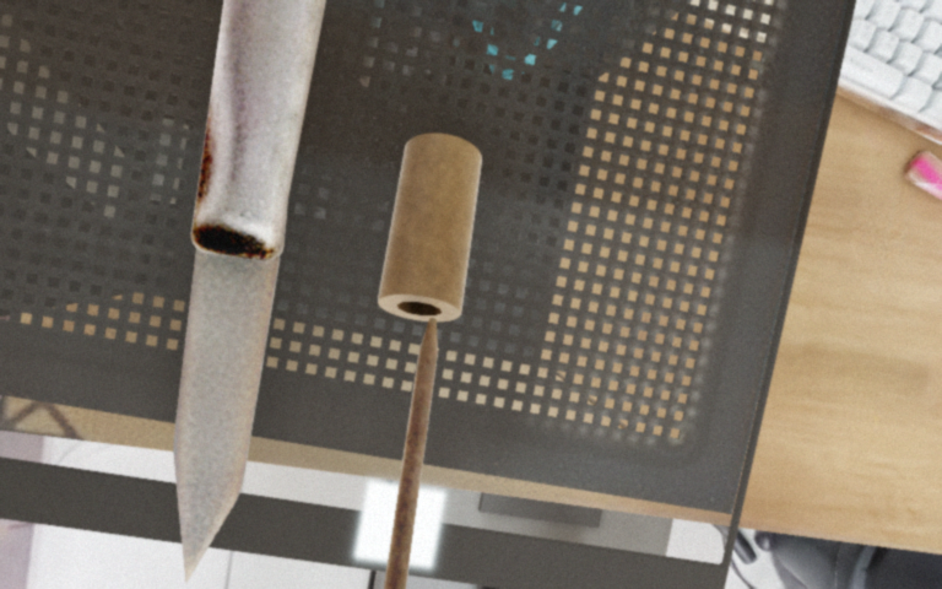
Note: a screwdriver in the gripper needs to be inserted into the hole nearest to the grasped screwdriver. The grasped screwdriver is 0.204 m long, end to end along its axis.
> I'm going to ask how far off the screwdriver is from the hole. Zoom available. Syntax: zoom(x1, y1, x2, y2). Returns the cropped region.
zoom(360, 300, 510, 450)
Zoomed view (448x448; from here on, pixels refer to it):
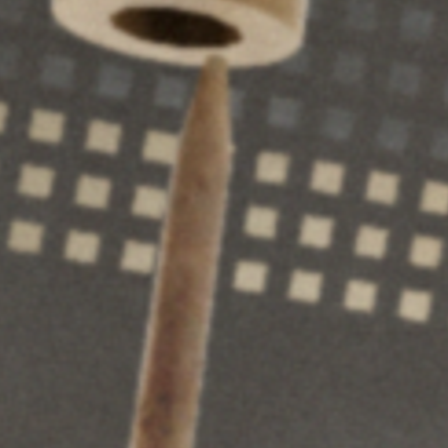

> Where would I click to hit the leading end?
(216, 58)

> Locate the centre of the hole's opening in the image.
(176, 28)

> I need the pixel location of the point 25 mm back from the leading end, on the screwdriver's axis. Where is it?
(168, 383)

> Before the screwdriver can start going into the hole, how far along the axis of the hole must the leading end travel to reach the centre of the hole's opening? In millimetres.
2.1 mm

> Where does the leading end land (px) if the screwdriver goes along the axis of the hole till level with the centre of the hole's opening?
(220, 32)

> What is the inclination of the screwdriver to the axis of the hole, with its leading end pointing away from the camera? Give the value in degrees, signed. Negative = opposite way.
+7
